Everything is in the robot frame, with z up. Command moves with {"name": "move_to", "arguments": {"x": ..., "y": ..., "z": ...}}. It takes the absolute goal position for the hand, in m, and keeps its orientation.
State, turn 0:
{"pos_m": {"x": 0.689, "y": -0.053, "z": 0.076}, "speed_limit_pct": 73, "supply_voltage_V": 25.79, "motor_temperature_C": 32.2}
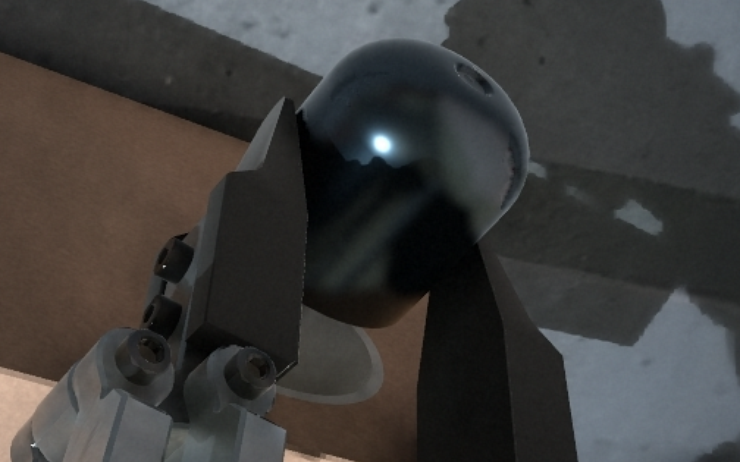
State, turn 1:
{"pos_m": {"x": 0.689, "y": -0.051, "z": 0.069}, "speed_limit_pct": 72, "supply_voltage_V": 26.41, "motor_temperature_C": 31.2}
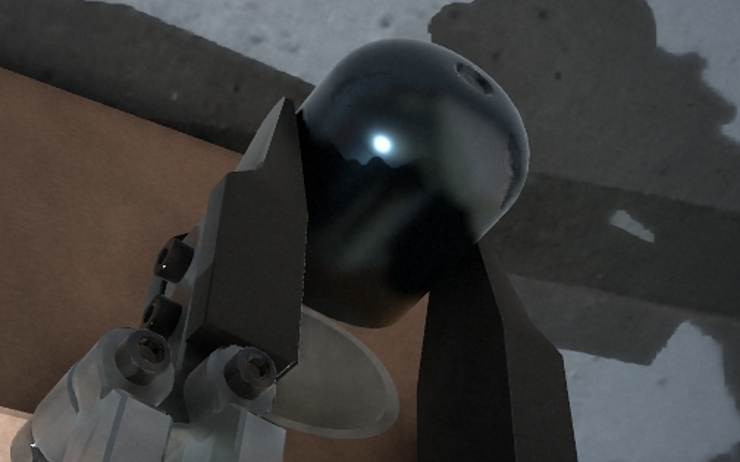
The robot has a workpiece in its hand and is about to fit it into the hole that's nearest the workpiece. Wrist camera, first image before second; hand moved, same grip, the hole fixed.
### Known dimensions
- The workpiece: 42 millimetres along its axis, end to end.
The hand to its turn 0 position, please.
{"name": "move_to", "arguments": {"x": 0.689, "y": -0.053, "z": 0.076}}
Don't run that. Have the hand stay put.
{"name": "move_to", "arguments": {"x": 0.689, "y": -0.051, "z": 0.069}}
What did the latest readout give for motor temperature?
31.2 C
